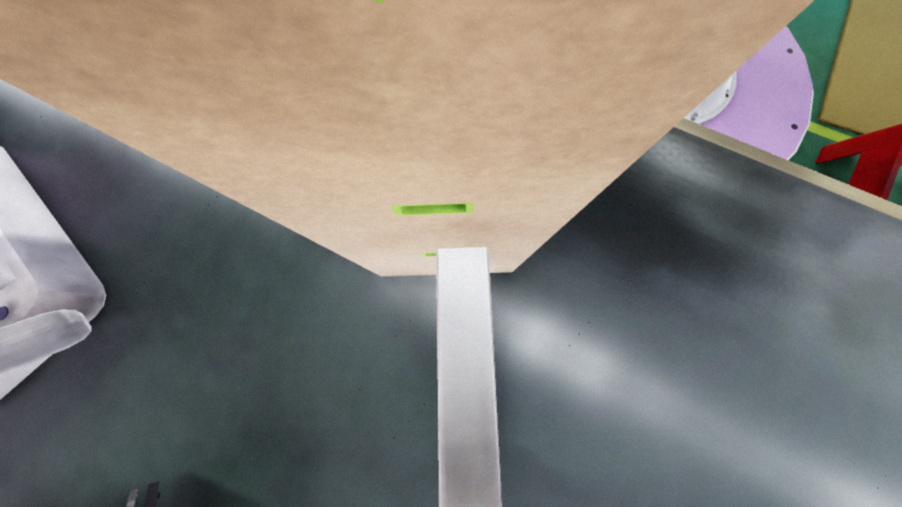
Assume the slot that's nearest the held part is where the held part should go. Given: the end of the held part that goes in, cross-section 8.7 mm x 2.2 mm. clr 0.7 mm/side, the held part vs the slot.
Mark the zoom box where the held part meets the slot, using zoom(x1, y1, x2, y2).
zoom(330, 120, 660, 450)
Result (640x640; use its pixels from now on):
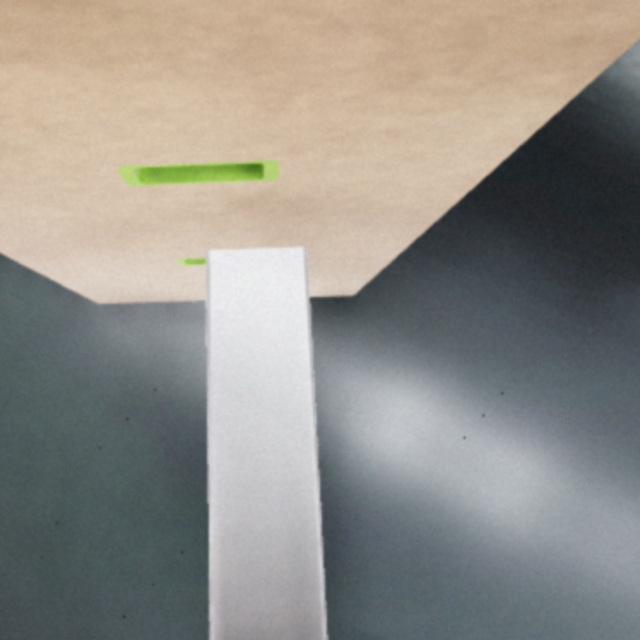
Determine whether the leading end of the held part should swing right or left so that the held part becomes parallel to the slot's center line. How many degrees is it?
left, 1°
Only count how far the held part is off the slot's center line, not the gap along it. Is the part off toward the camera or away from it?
away
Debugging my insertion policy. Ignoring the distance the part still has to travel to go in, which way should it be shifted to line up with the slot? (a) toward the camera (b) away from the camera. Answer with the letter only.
a
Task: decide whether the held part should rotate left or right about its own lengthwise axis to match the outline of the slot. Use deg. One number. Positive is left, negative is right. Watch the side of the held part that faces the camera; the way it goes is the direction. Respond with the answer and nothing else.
-2
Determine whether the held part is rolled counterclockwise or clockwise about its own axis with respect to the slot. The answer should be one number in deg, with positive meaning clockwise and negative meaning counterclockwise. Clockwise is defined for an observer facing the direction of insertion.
-2
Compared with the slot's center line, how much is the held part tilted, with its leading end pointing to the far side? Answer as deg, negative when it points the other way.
-5
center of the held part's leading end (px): (256, 249)
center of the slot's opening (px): (200, 173)
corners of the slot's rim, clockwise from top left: (131, 168), (264, 162), (263, 179), (140, 184)
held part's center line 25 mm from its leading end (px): (263, 562)
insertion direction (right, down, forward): [-0.03, -0.98, 0.21]
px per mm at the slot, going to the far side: 4.5
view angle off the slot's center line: 70°
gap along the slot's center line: 0.0055 m
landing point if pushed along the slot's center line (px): (254, 187)
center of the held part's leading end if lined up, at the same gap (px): (201, 240)
